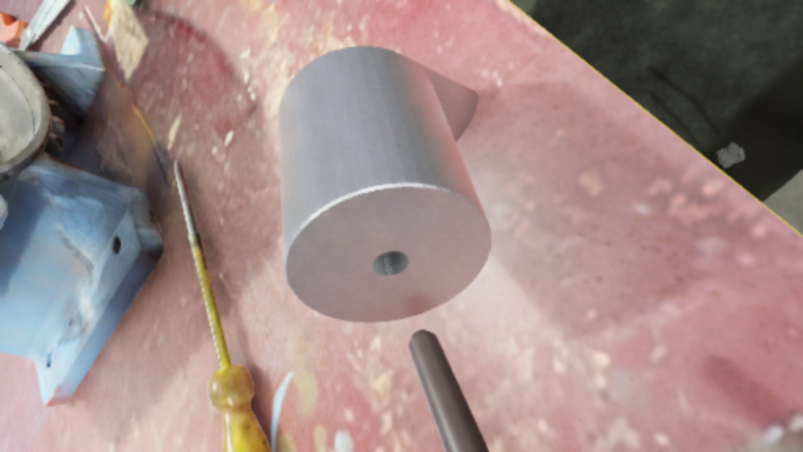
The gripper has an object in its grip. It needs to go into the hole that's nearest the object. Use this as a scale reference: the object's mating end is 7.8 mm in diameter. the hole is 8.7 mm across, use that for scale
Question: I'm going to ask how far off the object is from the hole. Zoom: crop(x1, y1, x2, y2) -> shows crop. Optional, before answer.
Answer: crop(230, 112, 570, 452)
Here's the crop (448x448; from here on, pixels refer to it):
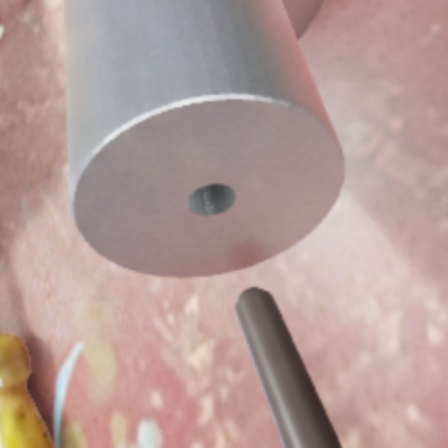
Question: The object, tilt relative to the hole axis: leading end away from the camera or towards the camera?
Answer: away
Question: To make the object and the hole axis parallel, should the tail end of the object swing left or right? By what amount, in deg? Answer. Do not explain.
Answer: left, 8°
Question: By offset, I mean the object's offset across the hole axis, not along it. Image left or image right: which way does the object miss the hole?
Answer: Image right
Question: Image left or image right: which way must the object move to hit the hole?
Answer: Image left
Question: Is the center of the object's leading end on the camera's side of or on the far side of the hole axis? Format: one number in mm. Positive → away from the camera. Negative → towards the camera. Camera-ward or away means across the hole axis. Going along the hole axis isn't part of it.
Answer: 4.3
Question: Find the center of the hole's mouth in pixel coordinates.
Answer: (211, 200)
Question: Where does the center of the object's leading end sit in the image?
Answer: (250, 294)
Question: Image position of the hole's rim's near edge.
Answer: (208, 184)
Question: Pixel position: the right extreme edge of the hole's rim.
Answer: (236, 194)
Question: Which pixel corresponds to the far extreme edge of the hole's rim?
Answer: (215, 215)
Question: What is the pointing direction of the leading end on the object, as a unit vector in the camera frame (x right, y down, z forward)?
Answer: [-0.30, -0.65, 0.69]
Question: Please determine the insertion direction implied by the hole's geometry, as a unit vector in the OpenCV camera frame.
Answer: [-0.18, -0.71, 0.68]
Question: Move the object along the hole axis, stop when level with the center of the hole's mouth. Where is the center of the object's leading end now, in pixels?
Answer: (230, 211)
